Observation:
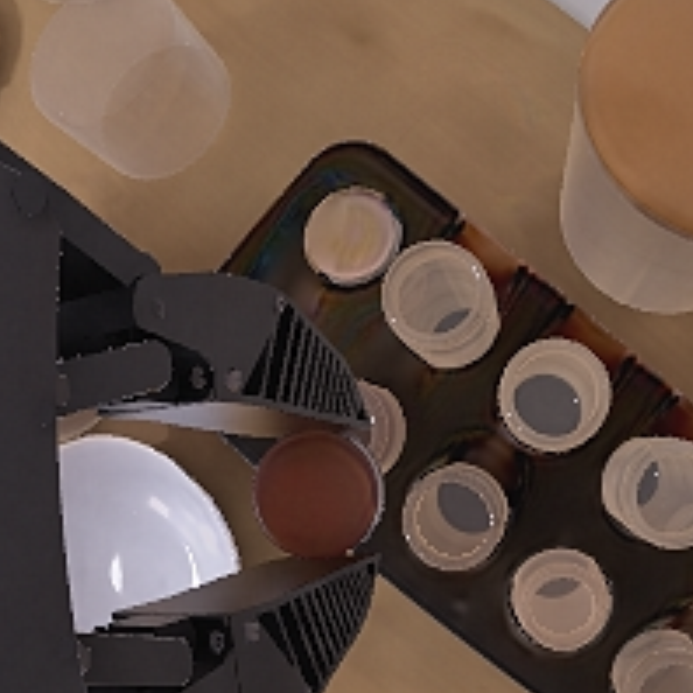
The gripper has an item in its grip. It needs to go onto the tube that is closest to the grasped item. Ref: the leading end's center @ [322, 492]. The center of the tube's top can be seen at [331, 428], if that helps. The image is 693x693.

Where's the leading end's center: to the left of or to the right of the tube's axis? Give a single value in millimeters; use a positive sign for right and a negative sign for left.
1.2

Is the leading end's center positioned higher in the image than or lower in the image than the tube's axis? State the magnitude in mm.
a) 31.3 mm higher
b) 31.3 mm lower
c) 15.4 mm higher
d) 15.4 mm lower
d

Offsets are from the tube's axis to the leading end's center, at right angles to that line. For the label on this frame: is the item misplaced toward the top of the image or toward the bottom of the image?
Bottom

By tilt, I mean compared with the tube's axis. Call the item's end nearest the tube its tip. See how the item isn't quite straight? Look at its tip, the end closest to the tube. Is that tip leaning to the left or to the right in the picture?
Left

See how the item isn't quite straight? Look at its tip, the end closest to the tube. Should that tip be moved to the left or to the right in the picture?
Right

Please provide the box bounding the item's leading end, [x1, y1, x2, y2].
[261, 427, 385, 555]

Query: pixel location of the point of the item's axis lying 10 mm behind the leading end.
[317, 493]

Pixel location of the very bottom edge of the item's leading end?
[324, 555]

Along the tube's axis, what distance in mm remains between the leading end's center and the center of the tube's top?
Hard to tell when looking along the axis: probably 1 to 23 mm. A side view would help.

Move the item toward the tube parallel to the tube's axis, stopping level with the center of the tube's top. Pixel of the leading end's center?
[336, 488]

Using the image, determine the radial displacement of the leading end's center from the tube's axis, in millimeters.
15.5
